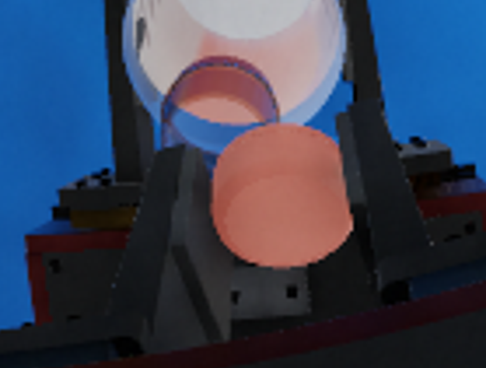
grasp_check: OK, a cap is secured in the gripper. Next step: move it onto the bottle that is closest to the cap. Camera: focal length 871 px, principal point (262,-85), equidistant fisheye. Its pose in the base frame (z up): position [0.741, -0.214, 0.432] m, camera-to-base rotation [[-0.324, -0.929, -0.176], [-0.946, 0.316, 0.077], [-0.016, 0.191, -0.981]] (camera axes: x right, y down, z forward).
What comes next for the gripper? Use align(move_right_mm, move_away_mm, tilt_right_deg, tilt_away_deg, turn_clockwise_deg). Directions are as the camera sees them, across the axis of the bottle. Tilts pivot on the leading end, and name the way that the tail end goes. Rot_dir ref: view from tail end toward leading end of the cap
align(-14.8, -3.9, -3, -11, 0)

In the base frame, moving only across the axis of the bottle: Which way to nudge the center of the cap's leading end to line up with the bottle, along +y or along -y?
+y

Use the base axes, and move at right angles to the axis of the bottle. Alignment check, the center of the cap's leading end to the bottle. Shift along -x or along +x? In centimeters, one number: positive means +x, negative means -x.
0.9

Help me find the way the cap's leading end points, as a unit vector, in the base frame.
[0.19, -0.02, -0.98]

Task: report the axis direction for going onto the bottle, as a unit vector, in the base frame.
[0.00, 0.00, -1.00]
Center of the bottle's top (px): (216,144)
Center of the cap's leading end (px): (281,176)
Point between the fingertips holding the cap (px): (282,182)
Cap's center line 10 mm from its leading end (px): (284,205)
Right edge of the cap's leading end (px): (349,177)
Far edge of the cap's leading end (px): (276,225)
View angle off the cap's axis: 39 deg
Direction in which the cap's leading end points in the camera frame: [-0.03, -0.37, 0.93]
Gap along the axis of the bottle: 0.6 cm
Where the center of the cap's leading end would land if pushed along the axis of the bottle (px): (281,164)
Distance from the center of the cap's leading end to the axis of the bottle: 1.5 cm
